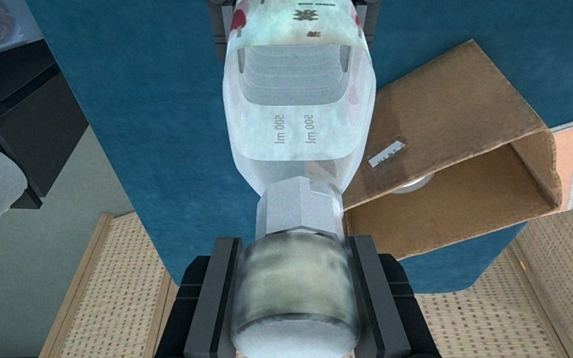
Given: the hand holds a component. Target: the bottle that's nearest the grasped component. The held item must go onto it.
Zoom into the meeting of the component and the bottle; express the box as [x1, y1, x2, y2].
[210, 168, 400, 358]
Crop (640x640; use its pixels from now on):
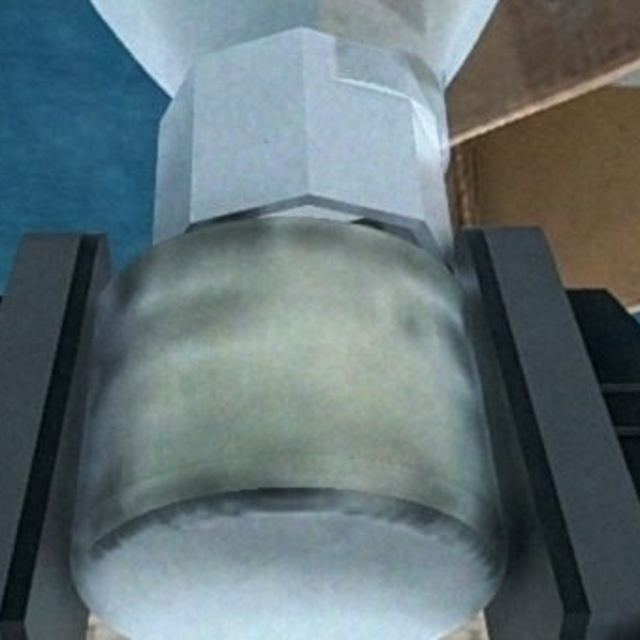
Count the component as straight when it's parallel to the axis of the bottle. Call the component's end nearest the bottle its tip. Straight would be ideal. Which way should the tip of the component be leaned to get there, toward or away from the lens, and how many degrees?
Toward the lens, 5°
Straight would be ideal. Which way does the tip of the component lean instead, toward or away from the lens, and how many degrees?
Away from the lens, 5°
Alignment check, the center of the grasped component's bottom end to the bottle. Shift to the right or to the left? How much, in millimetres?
right, 2.1 mm
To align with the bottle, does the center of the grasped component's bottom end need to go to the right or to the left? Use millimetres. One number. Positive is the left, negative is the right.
-2.1
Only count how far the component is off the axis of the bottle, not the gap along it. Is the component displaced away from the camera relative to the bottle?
Yes
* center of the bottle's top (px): (304, 283)
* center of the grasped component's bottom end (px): (281, 335)
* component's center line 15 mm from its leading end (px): (286, 508)
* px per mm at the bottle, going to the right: 11.6
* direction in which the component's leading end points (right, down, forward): [-0.01, -0.68, 0.74]
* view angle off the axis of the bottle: 59°
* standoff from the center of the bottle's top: 4.0 mm
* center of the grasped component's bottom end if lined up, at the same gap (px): (306, 325)
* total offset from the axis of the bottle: 2.6 mm
